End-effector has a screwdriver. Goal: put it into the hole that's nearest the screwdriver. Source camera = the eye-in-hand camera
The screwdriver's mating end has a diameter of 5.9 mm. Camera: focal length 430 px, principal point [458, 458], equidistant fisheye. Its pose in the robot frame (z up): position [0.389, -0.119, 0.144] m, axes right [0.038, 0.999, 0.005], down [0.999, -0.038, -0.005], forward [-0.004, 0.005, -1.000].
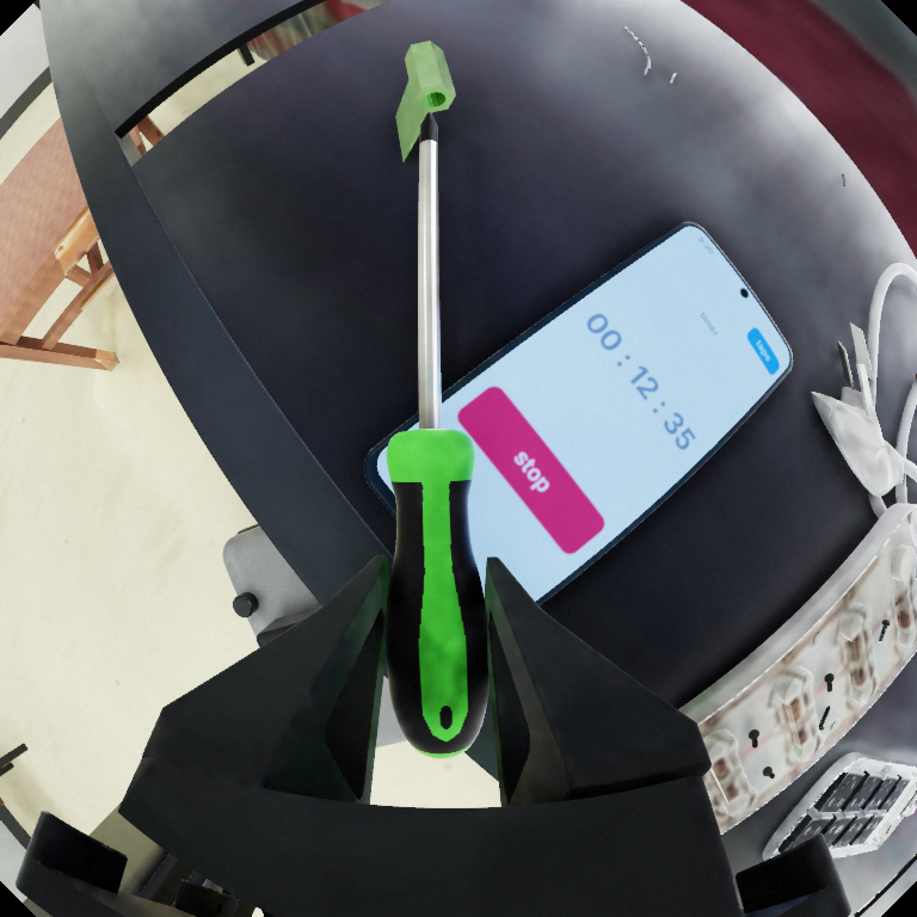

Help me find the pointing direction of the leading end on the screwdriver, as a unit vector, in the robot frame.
[-1.00, 0.02, -0.01]
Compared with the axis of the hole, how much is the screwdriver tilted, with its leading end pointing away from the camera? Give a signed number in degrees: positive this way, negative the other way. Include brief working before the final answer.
Leading end at [429, 113]
50 mm back along its center line: [428, 231]
If it were straight, that would be at [454, 229]
The difference has a component of 2.0 px toward the camera
At about 1.73 px/mm, that's 2.0 / 1.73 = 1.2 mm
Its tail end leans asin(1.2 / 50) = 1° that way, so its leading end points away from the camera
Answer: 1
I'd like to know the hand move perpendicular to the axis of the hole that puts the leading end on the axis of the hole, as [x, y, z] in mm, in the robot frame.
[-0.4, 3.0, -0.3]
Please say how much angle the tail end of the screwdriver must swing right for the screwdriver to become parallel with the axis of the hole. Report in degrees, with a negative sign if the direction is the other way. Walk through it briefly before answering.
Leading end at [429, 113]
50 mm back along its center line: [428, 231]
If it were straight, that would be at [454, 229]
The difference has a component of 25.8 px left
At about 3.53 px/mm, that's 25.8 / 3.53 = 7.3 mm
Its tail end leans asin(7.3 / 50) = 8° that way, so its leading end points right
Answer: 8
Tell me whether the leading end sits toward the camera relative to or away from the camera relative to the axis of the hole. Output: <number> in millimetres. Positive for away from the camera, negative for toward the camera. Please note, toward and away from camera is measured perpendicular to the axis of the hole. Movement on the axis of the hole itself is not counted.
-0.6
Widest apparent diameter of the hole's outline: 21 px
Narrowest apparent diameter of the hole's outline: 14 px
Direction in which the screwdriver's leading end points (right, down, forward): [-0.02, -1.00, 0.01]
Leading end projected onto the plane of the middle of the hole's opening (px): [426, 100]
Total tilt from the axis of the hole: 8 degrees
